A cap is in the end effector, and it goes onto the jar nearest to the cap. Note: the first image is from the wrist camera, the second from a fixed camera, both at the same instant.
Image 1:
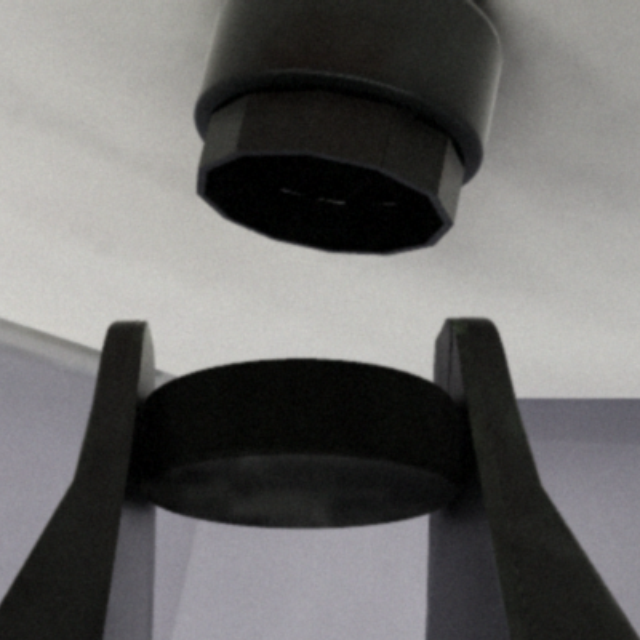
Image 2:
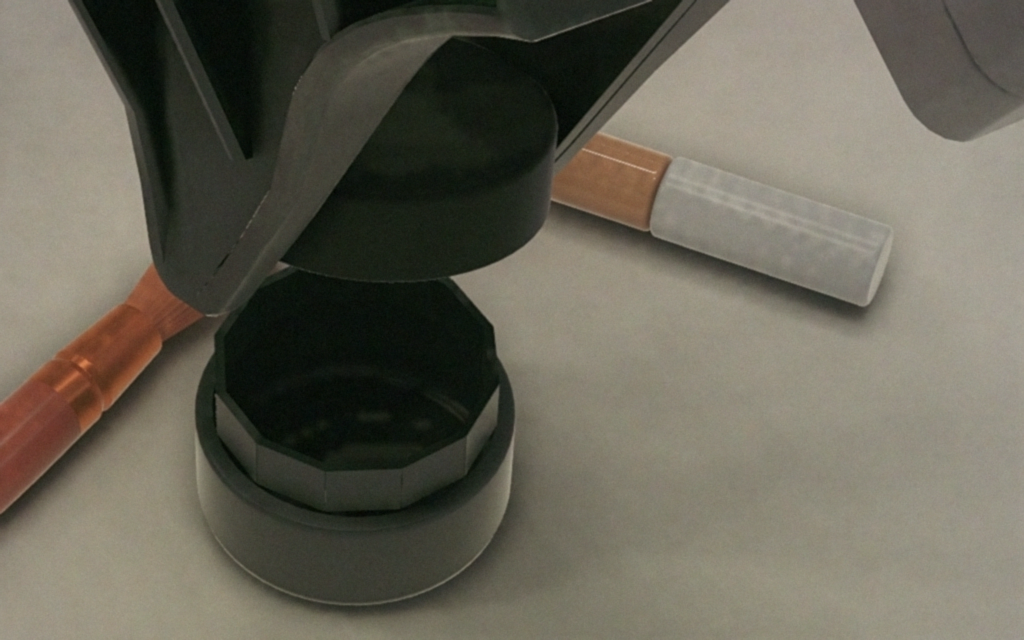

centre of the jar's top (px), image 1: (319, 208)
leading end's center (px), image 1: (294, 414)
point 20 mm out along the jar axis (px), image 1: (293, 327)
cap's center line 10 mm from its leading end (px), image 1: (295, 477)
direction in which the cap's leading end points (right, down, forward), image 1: [0.04, -0.93, 0.35]
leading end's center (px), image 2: (376, 190)
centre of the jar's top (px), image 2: (355, 359)
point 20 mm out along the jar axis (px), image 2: (357, 266)
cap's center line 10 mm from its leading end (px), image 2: (380, 127)
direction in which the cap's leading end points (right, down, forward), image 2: [-0.08, 0.83, 0.55]
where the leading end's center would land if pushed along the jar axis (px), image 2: (372, 348)
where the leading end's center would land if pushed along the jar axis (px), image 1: (338, 211)

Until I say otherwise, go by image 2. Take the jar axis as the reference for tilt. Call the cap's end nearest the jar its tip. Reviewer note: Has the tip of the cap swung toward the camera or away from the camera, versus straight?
The tip has swung 16° toward the camera.

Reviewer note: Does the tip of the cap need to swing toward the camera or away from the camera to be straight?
The tip needs to swing 16° away from the camera.

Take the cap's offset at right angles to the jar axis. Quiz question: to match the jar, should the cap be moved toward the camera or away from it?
Toward it

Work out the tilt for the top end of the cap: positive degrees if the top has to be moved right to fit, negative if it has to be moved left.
-2°

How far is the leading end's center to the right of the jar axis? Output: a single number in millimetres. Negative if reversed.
2.4

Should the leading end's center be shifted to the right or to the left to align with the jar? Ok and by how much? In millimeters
2.4 mm left

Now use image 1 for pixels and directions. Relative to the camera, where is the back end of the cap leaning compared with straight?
Toward the camera
